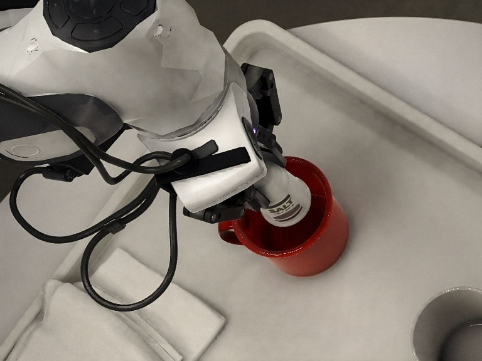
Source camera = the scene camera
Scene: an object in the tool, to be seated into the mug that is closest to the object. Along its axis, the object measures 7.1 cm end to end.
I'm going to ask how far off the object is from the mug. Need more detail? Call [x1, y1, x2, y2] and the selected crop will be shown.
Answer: [190, 130, 370, 310]
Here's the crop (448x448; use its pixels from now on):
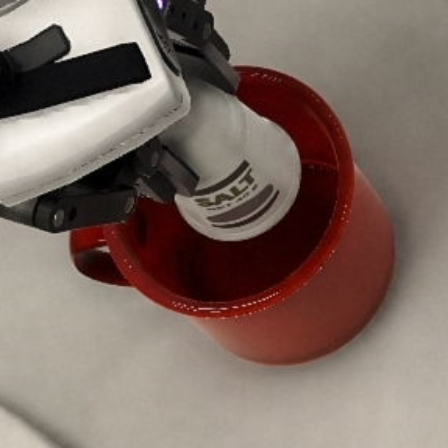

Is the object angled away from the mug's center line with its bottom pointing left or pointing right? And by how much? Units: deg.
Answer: Right, 1 deg

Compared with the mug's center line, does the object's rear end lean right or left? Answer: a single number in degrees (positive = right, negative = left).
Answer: -1
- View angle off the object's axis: 27 deg
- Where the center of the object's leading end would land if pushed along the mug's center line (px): (240, 180)

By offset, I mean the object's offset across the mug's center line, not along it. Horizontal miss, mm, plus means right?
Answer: 5.4 mm

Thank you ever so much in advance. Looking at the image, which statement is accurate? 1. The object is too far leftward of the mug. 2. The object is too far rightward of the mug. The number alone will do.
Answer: 2
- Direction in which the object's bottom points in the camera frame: [0.34, 0.34, 0.88]
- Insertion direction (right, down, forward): [0.33, 0.34, 0.88]
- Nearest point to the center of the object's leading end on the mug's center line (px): (223, 185)
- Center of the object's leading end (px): (237, 178)
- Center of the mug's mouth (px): (225, 187)

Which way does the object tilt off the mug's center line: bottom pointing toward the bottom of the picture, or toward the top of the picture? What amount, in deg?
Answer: 0 deg
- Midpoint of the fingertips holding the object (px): (193, 133)

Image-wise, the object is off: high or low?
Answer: High

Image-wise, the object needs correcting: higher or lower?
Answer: Lower
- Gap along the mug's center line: 2.4 mm
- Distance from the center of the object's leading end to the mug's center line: 5.7 mm
